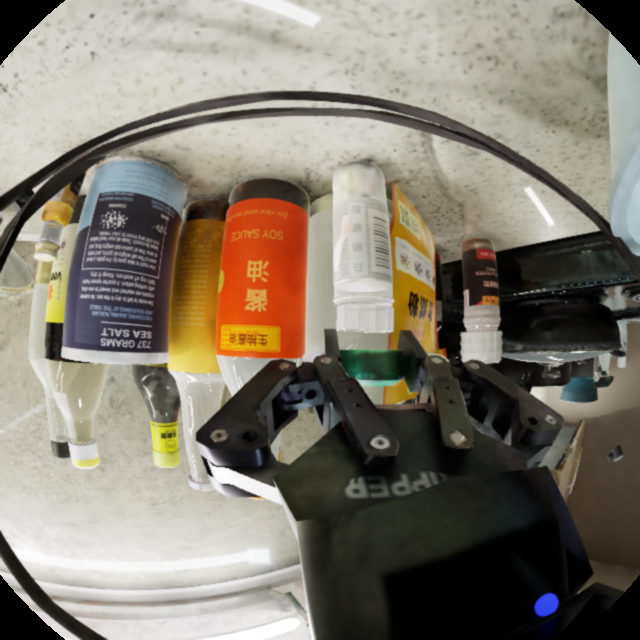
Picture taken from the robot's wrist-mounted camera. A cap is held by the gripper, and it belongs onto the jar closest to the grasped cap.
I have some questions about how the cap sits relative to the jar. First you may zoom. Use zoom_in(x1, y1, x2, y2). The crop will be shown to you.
zoom_in(280, 280, 420, 420)
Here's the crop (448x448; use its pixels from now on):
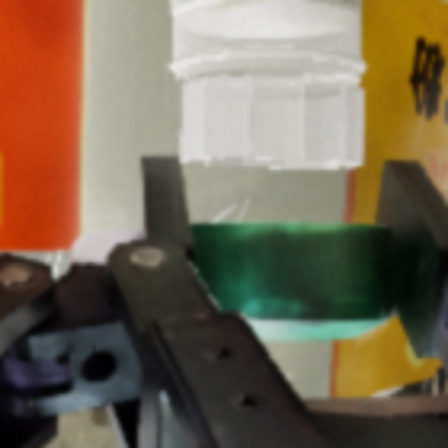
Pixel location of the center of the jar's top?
(269, 164)
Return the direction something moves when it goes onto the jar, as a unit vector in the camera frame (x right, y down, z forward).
[0.03, -1.00, 0.09]
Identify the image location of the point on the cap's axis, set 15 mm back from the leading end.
(281, 308)
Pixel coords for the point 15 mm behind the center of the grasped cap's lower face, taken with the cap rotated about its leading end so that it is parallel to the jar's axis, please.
(280, 308)
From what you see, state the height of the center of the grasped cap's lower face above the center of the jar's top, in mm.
11.9 mm
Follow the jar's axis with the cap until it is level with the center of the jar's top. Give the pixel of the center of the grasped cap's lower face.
(284, 161)
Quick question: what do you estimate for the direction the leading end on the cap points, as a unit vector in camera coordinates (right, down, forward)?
[0.03, -0.99, 0.14]
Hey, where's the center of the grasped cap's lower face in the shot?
(283, 226)
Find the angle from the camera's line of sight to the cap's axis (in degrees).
88°
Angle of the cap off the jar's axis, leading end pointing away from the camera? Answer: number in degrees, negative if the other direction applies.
+3
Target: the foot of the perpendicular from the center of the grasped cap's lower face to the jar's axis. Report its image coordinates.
(268, 225)
